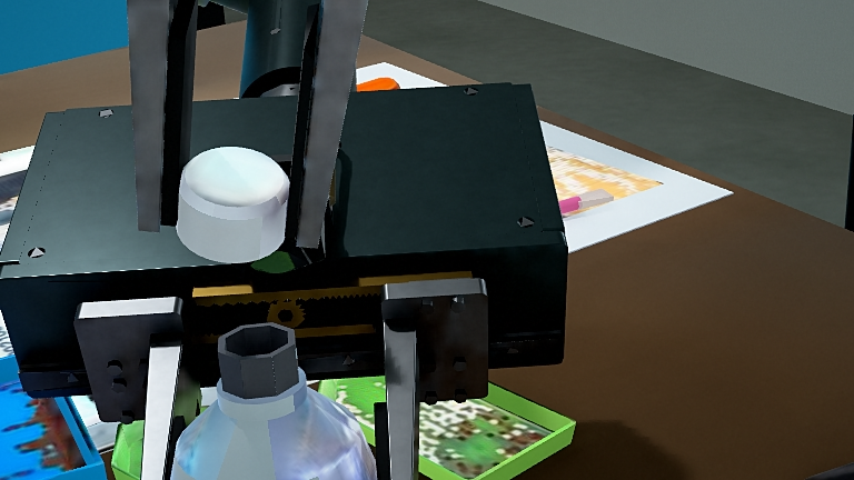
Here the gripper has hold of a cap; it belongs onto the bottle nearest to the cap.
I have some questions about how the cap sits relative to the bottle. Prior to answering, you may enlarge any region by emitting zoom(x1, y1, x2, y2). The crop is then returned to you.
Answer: zoom(70, 150, 360, 440)
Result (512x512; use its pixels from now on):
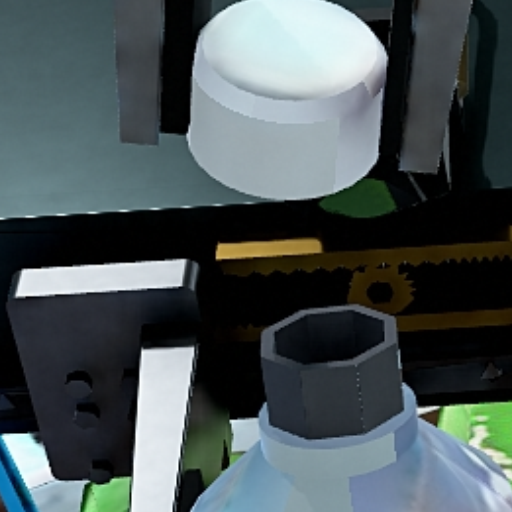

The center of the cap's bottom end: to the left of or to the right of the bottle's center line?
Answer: left

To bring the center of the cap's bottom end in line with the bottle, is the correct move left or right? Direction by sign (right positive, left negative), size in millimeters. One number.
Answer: 2.2

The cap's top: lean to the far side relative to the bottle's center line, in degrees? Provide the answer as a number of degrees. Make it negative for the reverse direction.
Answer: -19

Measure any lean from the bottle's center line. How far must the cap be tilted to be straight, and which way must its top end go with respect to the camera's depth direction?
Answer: 19 degrees, top end away from the camera

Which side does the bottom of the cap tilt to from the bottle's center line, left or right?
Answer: left

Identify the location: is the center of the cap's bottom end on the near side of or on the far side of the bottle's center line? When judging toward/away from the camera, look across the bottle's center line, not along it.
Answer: near side

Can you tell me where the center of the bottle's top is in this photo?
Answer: (328, 336)

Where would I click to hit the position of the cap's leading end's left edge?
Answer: (186, 137)

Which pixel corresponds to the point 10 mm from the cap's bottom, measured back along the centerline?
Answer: (289, 67)

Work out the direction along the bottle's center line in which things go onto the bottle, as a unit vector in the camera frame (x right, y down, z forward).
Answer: [0.05, 0.92, 0.39]

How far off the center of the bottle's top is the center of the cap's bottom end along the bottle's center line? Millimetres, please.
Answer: 26.7 mm

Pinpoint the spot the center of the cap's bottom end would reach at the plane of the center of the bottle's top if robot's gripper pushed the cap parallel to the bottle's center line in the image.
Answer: (310, 343)
